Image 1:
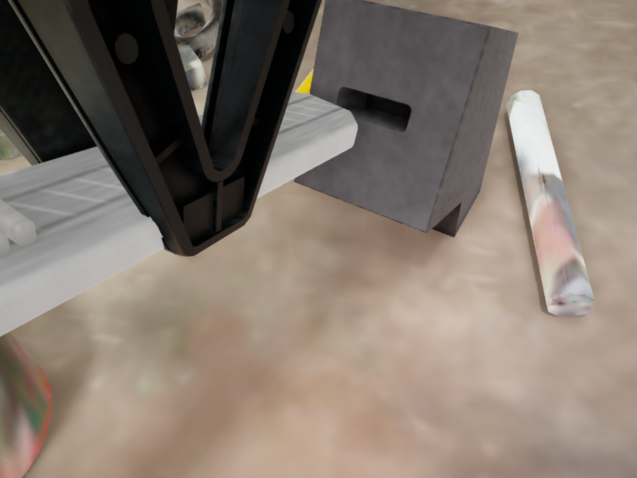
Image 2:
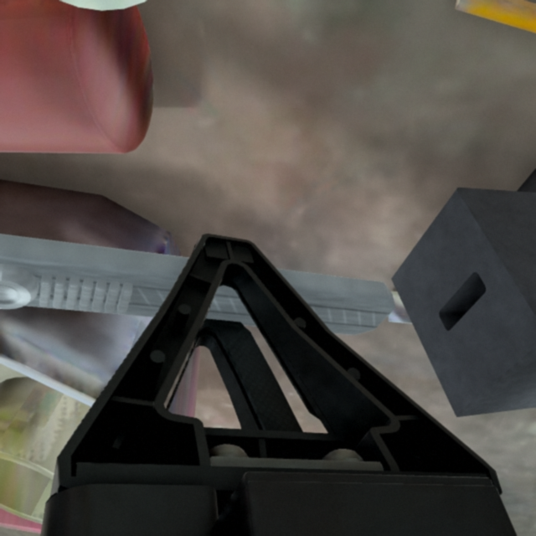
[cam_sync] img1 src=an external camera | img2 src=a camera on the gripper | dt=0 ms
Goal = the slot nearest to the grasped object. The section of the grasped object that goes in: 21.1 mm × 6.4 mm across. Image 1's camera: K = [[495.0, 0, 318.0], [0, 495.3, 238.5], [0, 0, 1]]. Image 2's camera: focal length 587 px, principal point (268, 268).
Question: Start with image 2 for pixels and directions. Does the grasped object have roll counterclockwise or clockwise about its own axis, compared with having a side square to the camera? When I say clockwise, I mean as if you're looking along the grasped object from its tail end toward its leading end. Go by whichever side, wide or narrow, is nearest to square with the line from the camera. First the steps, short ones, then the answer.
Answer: Across its leading end, its midline runs from (381, 301) to (386, 321)
Square to the camera, that would run from (384, 300) to (382, 322)
So it's rolled about 34° counterclockwise
Final answer: Counterclockwise
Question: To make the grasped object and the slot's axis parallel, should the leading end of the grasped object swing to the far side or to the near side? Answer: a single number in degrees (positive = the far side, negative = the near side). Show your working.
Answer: If it were straight, the grasped object would be seen about 56° from end-on
It's seen about 59° from end-on
Its tail end leans 59 - 56 = 3° to the far side, so its leading end points to the near side
Final answer: +3
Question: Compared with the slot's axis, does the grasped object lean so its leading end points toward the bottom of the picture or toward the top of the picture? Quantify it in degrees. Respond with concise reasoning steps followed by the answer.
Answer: Leading end at (383, 311)
50 mm back along its center line: (215, 292)
If it were straight, that would be at (217, 316)
The difference has a component of 24.4 px toward the top of the picture
At about 3.91 px/mm, that's 24.4 / 3.91 = 6.2 mm
Its tail end leans asin(6.2 / 50) = 7° that way, so its leading end points toward the bottom of the picture
Final answer: 7° down
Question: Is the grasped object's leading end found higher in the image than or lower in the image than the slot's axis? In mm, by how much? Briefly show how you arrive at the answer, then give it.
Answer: Leading end at (383, 311), slot at (461, 302)
Gap along the axis ≈ 28.1 mm
Pushed straight in, it lands at (461, 308)
Its miss has a component of 6.5 px toward the bottom of the picture
Scale that way ≈ 3.28 px/mm
Offset = 6.5 / 3.28 = 2.0 mm
Final answer: 2.0 mm lower
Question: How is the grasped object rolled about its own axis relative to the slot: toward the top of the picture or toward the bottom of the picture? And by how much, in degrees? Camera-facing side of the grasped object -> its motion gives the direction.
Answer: 5° down
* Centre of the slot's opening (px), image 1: (371, 109)
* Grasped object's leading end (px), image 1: (327, 114)
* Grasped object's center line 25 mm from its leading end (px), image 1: (258, 141)
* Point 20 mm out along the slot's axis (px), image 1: (338, 116)
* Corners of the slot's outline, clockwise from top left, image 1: (339, 85), (412, 106), (405, 133), (334, 111)
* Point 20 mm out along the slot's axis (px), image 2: (407, 303)
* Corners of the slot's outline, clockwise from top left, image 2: (475, 269), (487, 289), (447, 332), (437, 313)
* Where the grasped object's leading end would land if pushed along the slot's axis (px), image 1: (377, 104)
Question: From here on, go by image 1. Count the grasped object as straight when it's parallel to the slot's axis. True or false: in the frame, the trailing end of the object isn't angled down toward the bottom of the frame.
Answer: False
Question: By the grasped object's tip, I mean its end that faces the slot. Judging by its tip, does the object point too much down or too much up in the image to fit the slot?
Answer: up
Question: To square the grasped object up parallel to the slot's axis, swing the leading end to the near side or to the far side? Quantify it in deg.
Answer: 5° to the far side
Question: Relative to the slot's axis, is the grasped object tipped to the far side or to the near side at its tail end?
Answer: Far side
